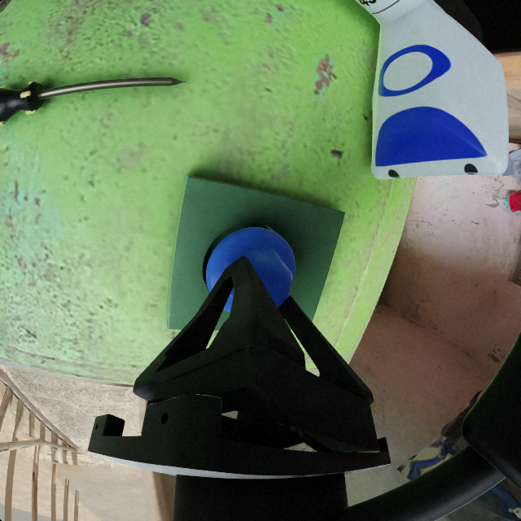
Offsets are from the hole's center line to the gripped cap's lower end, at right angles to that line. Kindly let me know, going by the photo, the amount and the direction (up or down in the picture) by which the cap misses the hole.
Up, 1.9 mm
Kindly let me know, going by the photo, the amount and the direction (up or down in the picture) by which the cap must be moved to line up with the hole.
Down, 1.9 mm
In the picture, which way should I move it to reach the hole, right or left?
right
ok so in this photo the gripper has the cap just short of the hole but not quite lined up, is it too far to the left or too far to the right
too far to the left
